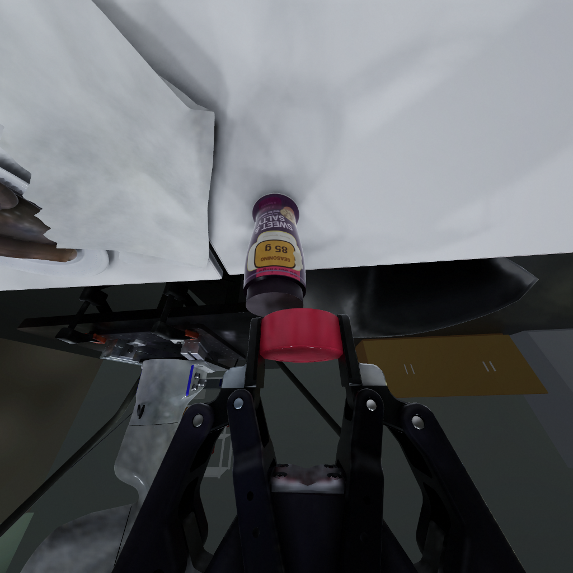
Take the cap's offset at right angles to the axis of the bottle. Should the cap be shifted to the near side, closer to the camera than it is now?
No
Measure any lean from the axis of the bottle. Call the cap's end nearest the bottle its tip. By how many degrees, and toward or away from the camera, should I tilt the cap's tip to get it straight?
2 degrees, away from the camera.
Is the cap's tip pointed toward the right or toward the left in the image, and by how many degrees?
Toward the right, 2°
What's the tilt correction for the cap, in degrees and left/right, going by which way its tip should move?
2° left
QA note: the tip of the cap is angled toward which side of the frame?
Right
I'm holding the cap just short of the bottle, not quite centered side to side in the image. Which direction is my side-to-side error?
Rightward.
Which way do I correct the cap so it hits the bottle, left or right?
left
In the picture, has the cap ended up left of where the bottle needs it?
No
